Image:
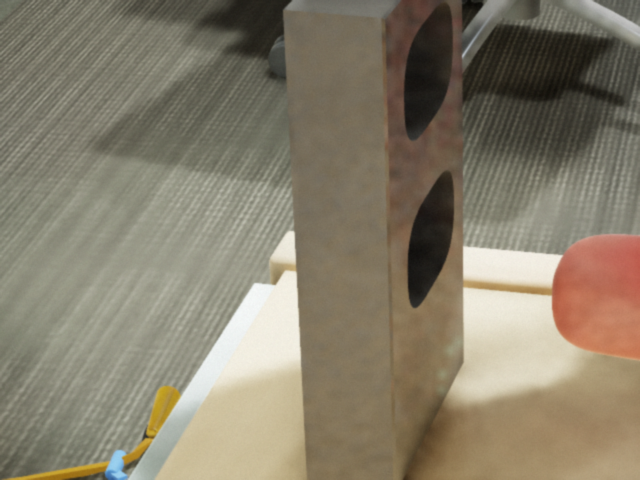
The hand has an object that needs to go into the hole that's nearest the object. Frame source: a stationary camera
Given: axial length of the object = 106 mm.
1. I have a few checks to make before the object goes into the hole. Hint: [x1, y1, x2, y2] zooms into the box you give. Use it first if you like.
[330, 120, 640, 430]
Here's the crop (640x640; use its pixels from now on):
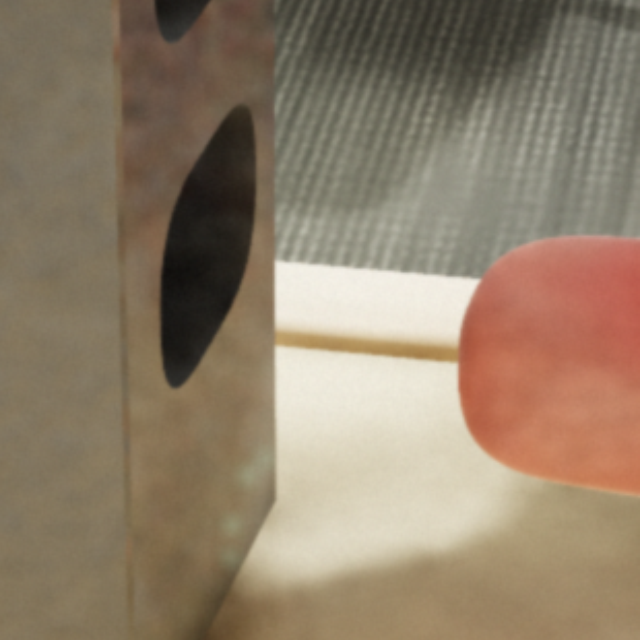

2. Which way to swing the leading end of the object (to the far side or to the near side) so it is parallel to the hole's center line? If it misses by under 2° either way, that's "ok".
ok

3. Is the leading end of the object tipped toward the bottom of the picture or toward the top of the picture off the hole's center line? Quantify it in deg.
0°

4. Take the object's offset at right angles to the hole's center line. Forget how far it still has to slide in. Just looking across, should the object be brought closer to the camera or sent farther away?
closer

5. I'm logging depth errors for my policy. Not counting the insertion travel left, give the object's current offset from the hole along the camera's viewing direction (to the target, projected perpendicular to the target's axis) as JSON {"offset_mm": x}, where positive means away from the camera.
{"offset_mm": 6.9}

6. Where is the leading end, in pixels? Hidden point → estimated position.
(462, 343)

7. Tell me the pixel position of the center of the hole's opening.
(209, 243)

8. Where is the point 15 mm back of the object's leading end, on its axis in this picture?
(597, 359)

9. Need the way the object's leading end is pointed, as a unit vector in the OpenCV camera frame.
[-0.95, -0.11, 0.30]

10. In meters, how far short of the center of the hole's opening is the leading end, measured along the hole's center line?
0.0284 m

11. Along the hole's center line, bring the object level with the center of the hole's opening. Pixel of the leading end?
(216, 313)
